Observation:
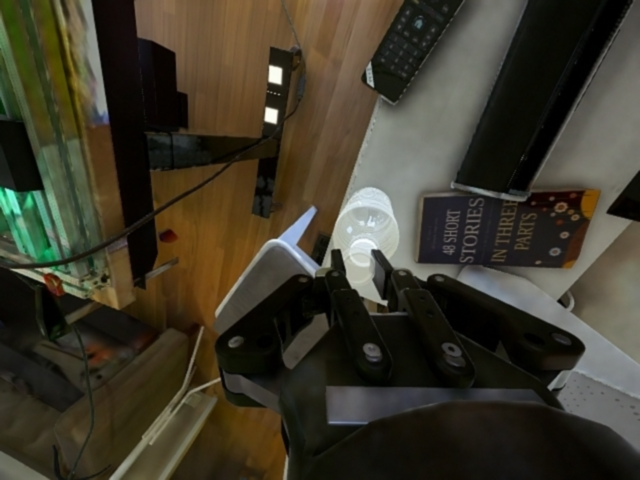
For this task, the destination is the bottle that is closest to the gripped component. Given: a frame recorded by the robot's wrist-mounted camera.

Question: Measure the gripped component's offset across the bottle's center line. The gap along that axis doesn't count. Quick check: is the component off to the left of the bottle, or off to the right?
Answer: It's off to the left.
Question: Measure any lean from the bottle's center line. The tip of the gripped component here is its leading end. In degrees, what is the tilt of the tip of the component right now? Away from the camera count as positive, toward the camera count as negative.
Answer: +11.8°
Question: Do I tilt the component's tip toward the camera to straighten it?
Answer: Yes.
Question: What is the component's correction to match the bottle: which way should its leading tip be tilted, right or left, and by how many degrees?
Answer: Right, 13.5 degrees
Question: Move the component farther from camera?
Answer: No
